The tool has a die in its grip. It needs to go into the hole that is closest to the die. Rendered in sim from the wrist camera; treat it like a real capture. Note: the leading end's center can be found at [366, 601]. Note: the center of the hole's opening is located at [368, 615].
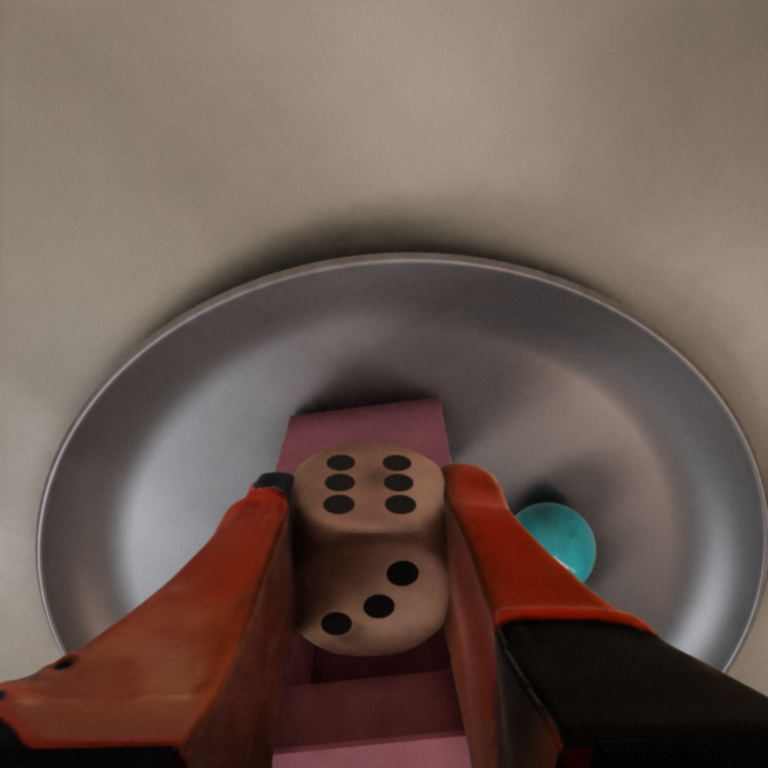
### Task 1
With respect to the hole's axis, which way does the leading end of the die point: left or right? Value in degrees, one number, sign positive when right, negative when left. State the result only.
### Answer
-9

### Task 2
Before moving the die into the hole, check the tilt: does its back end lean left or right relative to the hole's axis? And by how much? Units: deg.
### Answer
Right, 9°

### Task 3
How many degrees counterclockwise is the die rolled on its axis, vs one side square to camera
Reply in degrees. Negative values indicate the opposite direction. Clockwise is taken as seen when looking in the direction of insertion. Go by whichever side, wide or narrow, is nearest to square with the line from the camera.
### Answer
+1

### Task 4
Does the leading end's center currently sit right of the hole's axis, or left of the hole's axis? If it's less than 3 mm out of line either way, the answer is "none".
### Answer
none

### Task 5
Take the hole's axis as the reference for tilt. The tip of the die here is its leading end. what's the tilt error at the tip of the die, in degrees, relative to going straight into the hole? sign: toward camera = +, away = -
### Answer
-4°

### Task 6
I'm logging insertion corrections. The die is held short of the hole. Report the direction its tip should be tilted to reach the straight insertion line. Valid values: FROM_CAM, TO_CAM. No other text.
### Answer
TO_CAM

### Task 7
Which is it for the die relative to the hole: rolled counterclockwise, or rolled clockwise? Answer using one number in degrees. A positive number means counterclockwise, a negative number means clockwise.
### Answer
+1
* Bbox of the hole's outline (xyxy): [284, 557, 451, 686]
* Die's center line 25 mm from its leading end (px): [368, 499]
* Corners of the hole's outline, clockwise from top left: [302, 572], [437, 557], [451, 669], [284, 686]
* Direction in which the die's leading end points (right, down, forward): [-0.03, 0.89, 0.45]
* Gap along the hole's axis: 4 mm
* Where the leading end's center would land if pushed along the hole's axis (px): [369, 616]
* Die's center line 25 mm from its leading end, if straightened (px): [346, 497]
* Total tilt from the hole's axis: 10°
